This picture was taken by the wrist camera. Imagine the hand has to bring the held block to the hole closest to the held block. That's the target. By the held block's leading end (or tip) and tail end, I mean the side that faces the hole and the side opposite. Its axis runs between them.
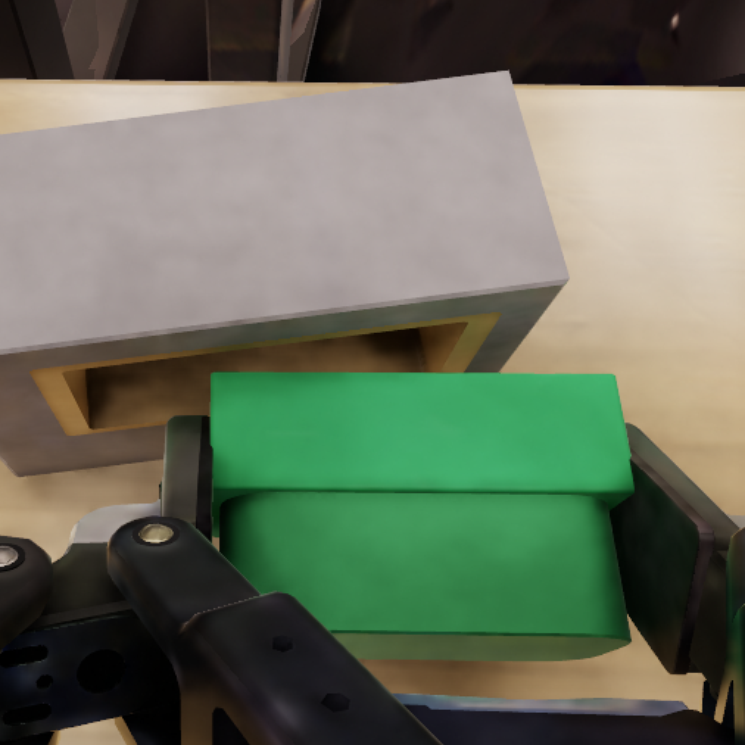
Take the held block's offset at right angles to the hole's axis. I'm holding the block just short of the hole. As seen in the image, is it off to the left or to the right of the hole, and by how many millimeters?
To the right, 21 mm

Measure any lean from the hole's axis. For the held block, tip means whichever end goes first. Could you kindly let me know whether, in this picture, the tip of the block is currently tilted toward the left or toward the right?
The tip is tilted toward the right.

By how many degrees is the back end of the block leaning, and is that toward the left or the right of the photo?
7°, toward the left.

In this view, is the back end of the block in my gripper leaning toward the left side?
Yes

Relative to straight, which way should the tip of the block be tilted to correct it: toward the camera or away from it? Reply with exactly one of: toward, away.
toward

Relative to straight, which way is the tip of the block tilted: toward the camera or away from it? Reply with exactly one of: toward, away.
away

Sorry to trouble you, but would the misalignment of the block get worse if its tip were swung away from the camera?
Yes
